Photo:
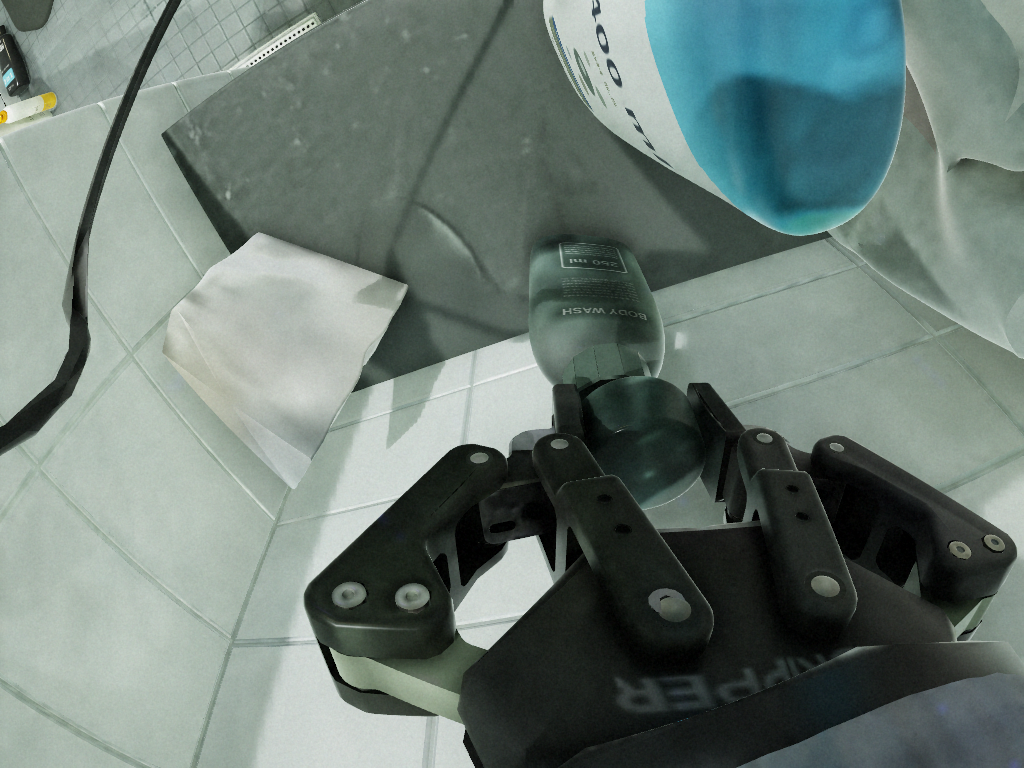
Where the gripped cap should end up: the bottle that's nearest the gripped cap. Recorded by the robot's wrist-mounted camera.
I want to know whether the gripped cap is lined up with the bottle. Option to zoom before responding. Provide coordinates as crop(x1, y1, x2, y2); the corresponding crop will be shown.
crop(470, 250, 750, 530)
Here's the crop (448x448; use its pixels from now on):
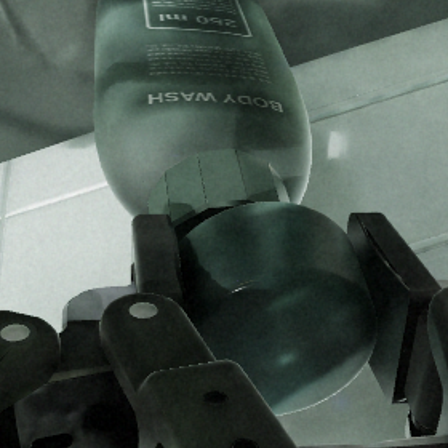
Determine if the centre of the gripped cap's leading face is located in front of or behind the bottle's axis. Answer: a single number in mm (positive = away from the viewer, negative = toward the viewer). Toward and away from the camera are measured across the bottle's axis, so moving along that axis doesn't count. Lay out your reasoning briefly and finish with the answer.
Leading end at (260, 271), bottle at (227, 261)
Gap along the axis ≈ 14.4 mm
Pushed straight on, it lands at (249, 227)
Its miss has a component of 28.7 px toward the viewer
Scale that way ≈ 3.64 px/mm
Offset = 28.7 / 3.64 = 7.9 mm
Final answer: -7.9
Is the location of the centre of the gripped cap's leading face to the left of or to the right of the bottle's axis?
Right
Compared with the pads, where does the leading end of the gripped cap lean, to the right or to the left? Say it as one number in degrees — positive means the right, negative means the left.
0
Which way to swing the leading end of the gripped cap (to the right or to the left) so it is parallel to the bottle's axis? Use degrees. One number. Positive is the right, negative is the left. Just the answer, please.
0
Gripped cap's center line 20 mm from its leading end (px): (277, 341)
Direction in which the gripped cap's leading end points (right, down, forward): [0.02, -0.57, 0.82]
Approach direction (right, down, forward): [0.02, -0.59, 0.81]
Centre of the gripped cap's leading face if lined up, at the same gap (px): (236, 306)
